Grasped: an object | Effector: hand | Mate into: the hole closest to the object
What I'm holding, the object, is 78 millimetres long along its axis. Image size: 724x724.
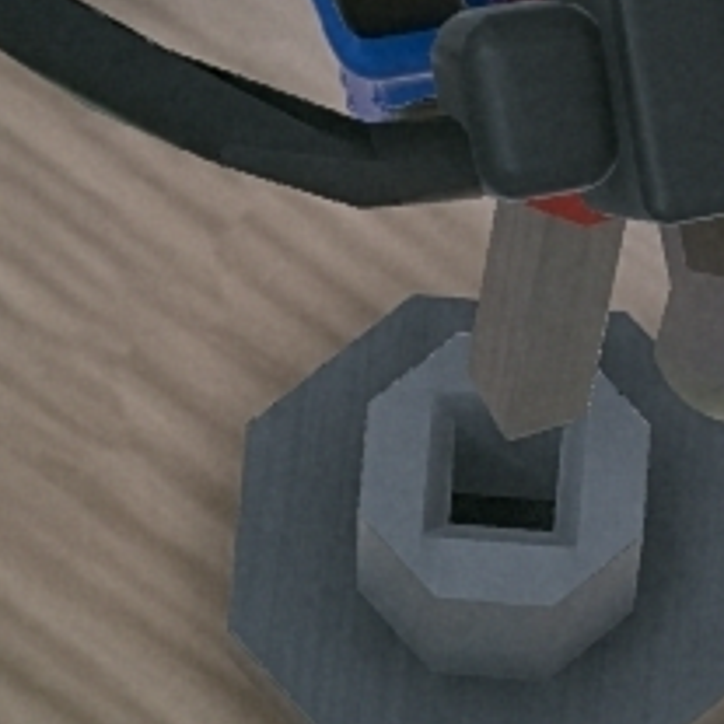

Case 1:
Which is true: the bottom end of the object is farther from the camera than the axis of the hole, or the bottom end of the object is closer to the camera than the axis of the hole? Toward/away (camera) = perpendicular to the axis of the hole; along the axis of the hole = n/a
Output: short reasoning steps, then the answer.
Leading end at (524, 405), hole at (505, 468)
Gap along the axis ≈ 28.0 mm
Pushed straight in, it lands at (515, 520)
Its miss has a component of 50.9 px closer to the camera
Scale that way ≈ 11.19 px/mm
Offset = 50.9 / 11.19 = 4.5 mm
Answer: closer
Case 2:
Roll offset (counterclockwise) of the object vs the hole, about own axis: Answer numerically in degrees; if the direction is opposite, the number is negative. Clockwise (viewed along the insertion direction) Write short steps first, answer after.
Across its leading end, its midline runs from (484, 417) to (564, 393)
Matched to the hole, that would run from (480, 400) to (568, 410)
So it's rolled about 29° counterclockwise
Answer: +29
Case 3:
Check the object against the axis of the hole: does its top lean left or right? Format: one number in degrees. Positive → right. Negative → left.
+4
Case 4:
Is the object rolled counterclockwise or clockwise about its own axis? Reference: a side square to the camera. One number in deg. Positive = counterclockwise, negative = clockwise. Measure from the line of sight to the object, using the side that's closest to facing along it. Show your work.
Across its leading end, its midline runs from (484, 417) to (564, 393)
Square to the camera, that would run from (480, 397) to (568, 413)
So it's rolled about 34° counterclockwise
Answer: +34
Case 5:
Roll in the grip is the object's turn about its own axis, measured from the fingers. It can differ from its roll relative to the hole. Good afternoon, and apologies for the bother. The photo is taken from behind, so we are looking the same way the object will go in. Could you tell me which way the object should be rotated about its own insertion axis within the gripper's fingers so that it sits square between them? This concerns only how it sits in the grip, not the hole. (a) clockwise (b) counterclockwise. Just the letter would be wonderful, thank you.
a
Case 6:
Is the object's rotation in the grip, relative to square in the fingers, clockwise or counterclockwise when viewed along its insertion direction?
Counterclockwise
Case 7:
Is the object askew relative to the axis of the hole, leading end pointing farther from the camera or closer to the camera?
closer
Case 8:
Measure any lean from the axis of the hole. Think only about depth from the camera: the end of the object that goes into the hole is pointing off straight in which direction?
Toward the camera
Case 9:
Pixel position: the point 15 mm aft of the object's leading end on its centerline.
(546, 287)
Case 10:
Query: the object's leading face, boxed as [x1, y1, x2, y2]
[465, 360, 583, 450]
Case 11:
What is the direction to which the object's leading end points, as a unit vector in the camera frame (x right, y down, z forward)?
[-0.13, 0.63, 0.77]
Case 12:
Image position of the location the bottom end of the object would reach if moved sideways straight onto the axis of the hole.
(513, 351)
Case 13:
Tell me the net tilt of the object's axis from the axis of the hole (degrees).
19
